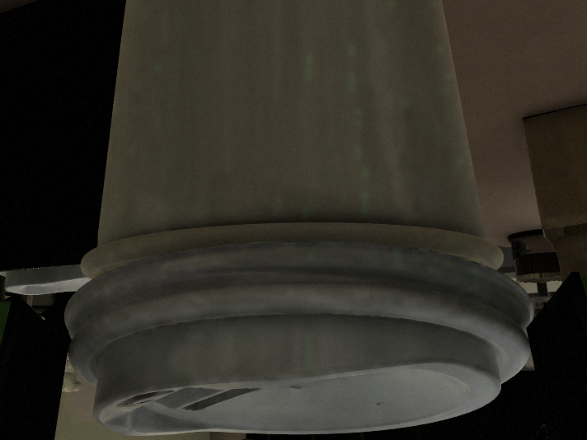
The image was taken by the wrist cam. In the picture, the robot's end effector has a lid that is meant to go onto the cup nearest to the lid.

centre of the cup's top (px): (291, 278)
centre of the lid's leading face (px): (295, 336)
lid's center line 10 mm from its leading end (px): (296, 385)
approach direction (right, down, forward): [-0.02, -0.97, 0.24]
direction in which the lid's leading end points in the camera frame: [0.00, -0.87, 0.50]
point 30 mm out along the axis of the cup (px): (294, 421)
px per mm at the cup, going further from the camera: 0.5
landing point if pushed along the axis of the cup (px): (294, 275)
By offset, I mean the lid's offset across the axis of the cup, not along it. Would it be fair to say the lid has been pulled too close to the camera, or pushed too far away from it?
pulled
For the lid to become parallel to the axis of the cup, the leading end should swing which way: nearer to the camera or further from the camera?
nearer
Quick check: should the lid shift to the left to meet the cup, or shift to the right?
It should shift to the left.
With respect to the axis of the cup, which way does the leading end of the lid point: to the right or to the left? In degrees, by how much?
0 degrees
